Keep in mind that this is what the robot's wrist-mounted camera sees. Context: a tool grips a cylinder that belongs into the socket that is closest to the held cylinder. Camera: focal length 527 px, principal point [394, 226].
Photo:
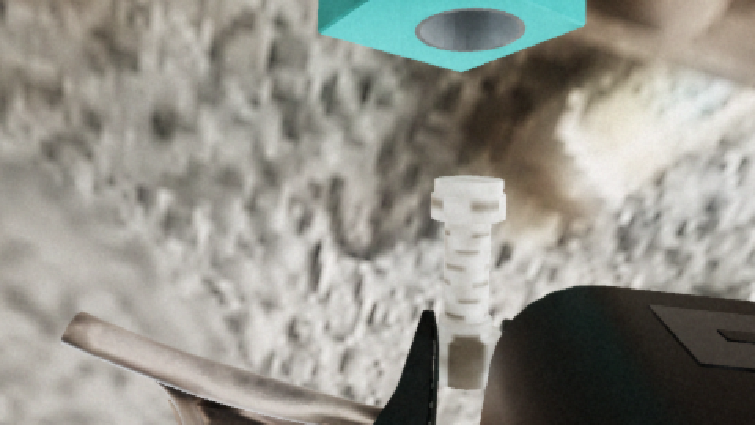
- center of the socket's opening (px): [469, 32]
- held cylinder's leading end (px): [469, 177]
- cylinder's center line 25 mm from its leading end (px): [466, 274]
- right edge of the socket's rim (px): [519, 30]
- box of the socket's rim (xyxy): [420, 10, 520, 50]
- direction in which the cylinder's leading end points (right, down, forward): [0.00, -0.98, -0.19]
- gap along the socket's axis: 3.33 cm
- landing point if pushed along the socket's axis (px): [471, 44]

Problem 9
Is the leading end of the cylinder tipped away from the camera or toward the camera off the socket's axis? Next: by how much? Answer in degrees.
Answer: 12.8° toward

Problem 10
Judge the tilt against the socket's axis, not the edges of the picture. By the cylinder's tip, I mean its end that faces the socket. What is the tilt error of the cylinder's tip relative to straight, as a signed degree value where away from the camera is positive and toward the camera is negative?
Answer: -12.8°

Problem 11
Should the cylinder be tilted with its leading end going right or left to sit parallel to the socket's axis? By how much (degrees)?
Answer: 0.5° left

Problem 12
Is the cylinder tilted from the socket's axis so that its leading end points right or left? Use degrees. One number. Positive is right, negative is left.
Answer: +0.5

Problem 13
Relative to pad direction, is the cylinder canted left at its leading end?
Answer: yes

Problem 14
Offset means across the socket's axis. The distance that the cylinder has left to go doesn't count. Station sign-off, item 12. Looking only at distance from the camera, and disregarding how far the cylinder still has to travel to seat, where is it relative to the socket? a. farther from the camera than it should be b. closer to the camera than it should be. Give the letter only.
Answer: a

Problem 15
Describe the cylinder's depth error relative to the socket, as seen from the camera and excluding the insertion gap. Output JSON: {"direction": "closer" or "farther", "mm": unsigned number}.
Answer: {"direction": "farther", "mm": 7.9}
